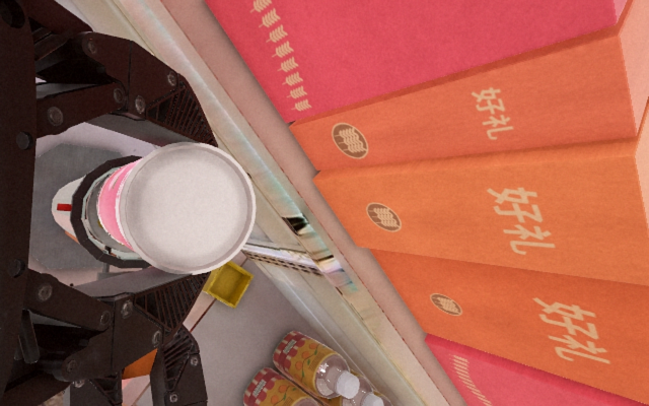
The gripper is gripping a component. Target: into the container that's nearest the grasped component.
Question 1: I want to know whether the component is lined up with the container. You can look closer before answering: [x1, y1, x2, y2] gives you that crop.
[10, 110, 230, 330]
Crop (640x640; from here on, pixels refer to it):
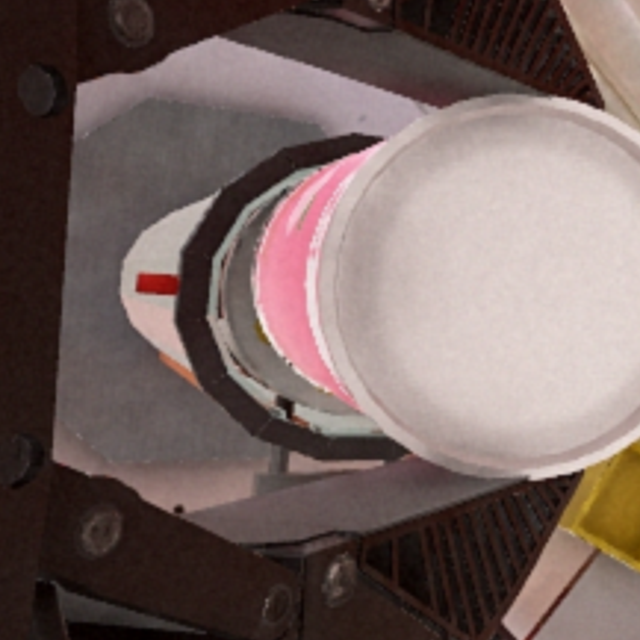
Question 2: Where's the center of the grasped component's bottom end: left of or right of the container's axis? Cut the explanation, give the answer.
Right
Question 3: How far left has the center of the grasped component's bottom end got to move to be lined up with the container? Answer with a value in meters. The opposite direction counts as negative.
0.0050
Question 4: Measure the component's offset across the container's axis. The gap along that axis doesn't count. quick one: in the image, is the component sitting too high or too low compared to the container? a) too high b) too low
a
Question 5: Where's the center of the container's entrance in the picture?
(374, 298)
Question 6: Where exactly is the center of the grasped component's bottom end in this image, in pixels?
(400, 277)
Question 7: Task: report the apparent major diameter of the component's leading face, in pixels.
279 px
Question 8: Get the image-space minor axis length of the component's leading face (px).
254 px
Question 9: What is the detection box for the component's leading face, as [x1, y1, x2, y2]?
[251, 150, 530, 404]
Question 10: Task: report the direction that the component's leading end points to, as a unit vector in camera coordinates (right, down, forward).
[-0.60, -0.01, 0.80]
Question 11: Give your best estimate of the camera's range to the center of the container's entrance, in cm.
28.5 cm
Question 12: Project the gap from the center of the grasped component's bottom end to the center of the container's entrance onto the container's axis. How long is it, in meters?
Unclear from nearly end-on: about 0.0000 to 0.0130 m. A look from the side would help.
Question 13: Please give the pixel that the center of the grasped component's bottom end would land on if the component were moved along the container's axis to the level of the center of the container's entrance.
(397, 277)
